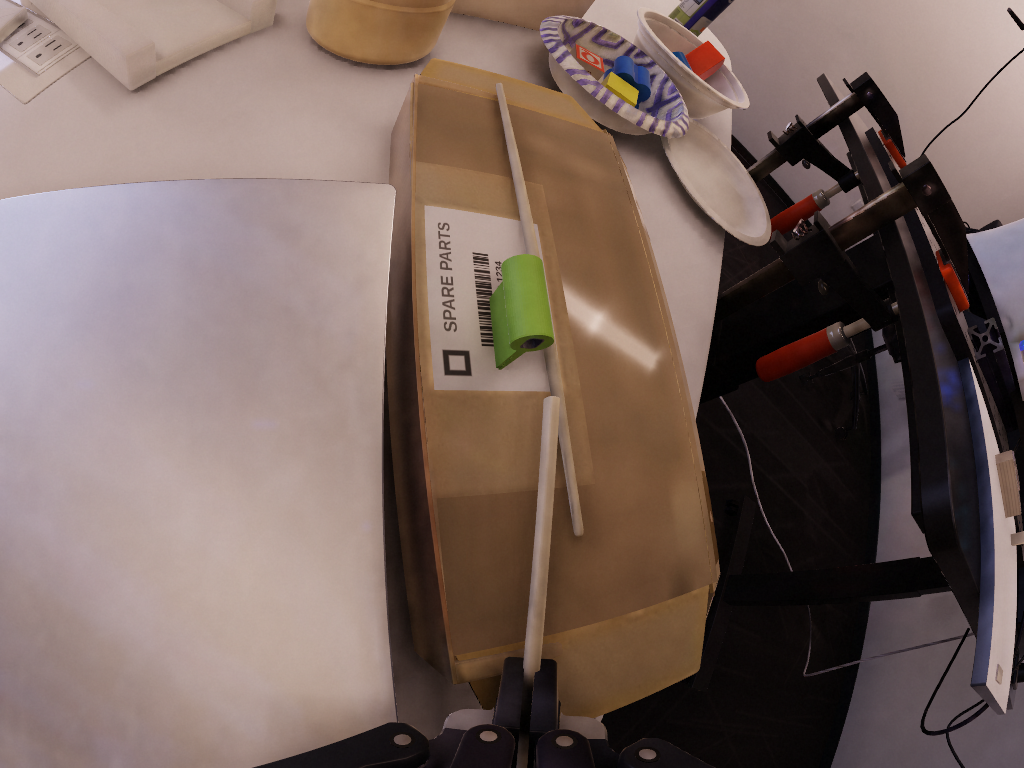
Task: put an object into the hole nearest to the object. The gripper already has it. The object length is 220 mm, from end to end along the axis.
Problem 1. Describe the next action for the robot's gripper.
Tilt the object's tail end 10.2° right, pivoting on its leading end. Shift the object 3.8 mm left and 2.9 mm closer to the camera. Then push it straight in.
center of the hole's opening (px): (532, 343)
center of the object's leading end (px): (551, 397)
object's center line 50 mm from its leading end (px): (541, 566)
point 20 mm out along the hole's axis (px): (540, 407)
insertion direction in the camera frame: [-0.10, -0.95, 0.28]
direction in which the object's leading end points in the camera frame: [0.07, -0.96, 0.26]
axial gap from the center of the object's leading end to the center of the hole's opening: 17.0 mm
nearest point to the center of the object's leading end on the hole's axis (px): (538, 397)
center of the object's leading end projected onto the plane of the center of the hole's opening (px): (544, 345)
